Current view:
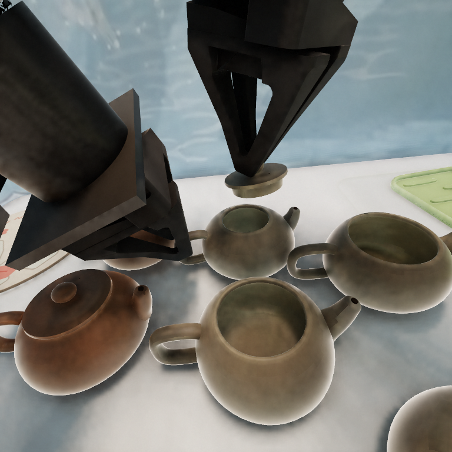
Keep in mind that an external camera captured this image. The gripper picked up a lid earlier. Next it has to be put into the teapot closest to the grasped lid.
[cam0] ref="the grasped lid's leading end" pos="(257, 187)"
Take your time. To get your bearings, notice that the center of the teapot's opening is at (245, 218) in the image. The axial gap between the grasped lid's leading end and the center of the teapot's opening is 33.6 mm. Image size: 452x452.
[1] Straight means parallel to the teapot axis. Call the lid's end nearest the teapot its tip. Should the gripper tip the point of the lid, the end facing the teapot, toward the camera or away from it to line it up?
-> Away from it
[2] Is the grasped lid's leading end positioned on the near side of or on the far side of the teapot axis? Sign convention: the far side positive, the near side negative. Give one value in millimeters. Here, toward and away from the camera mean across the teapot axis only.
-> -11.8
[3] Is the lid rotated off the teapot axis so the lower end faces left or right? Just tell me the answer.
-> right
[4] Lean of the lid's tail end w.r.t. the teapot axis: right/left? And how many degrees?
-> 7° left
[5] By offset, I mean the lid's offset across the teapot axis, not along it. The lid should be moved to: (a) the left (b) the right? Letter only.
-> a
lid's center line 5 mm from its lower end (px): (256, 181)
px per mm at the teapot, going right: 1.2
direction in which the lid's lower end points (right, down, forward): [0.23, 0.85, 0.46]
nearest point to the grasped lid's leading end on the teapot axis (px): (242, 181)
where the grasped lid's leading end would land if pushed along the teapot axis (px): (259, 225)
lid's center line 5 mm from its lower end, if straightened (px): (257, 181)
